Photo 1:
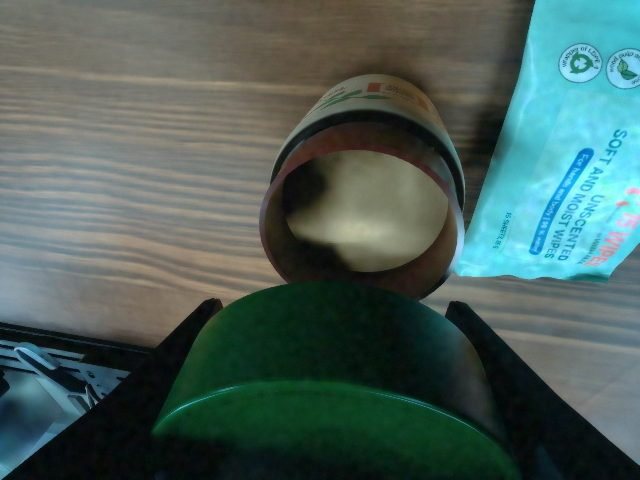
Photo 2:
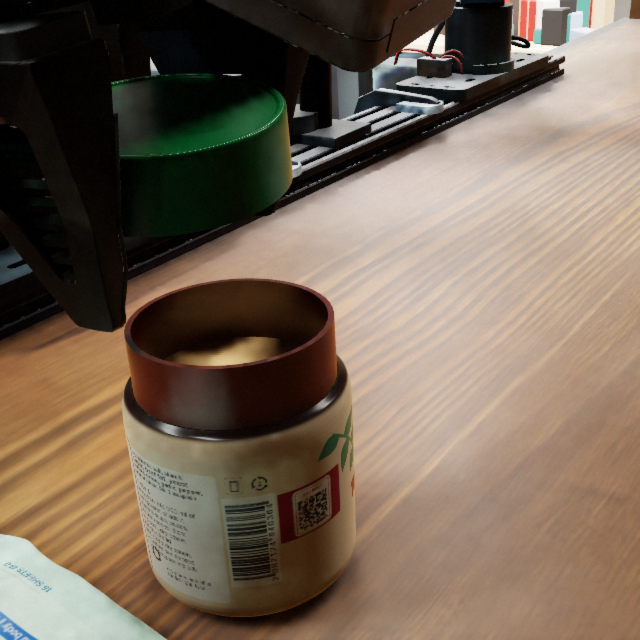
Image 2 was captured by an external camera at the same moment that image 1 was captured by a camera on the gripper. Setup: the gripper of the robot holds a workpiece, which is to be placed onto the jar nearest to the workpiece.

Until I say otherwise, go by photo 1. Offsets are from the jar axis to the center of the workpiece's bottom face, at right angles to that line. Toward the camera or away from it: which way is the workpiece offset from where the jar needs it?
Away
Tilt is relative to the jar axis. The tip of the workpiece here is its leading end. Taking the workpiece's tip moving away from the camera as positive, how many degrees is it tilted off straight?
4°
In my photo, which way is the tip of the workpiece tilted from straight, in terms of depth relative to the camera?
Away from the camera
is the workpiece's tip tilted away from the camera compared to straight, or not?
yes
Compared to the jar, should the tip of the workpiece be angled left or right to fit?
Right.
